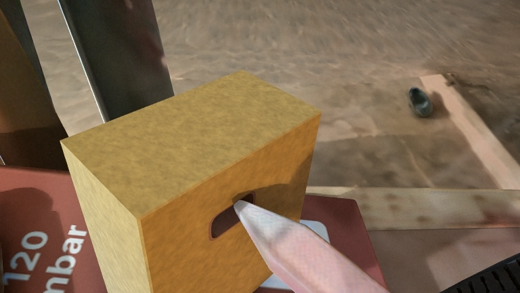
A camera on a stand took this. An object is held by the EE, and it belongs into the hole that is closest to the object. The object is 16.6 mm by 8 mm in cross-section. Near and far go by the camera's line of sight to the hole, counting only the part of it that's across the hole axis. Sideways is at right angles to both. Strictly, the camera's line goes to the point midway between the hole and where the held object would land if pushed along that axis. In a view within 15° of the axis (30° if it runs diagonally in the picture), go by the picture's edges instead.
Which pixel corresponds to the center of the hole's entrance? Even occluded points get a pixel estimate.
[233, 215]

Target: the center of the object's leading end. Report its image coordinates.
[236, 203]

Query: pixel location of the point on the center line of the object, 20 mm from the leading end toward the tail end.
[283, 242]

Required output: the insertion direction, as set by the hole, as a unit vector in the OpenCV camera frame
[-0.72, -0.46, 0.52]

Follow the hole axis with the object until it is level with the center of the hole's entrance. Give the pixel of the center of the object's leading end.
[228, 197]

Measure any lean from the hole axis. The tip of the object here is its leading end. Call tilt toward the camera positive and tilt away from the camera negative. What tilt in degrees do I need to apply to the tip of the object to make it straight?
-6°

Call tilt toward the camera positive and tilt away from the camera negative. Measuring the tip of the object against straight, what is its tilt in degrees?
+6°

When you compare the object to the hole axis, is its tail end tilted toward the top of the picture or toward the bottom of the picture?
Down

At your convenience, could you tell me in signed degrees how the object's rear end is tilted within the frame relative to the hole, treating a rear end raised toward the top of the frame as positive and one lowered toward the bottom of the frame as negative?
-2°

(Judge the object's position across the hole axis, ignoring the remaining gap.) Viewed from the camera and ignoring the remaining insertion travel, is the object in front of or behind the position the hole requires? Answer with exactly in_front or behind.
in_front

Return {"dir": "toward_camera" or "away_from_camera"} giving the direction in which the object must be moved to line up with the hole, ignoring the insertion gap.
{"dir": "away_from_camera"}

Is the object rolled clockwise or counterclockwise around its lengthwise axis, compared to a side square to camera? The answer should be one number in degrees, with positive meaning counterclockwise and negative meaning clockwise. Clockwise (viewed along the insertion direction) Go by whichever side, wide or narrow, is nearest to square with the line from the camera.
-25

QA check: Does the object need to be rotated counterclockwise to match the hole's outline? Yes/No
No

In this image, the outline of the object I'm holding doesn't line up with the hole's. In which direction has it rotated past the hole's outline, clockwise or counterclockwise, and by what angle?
Counterclockwise, 8°.
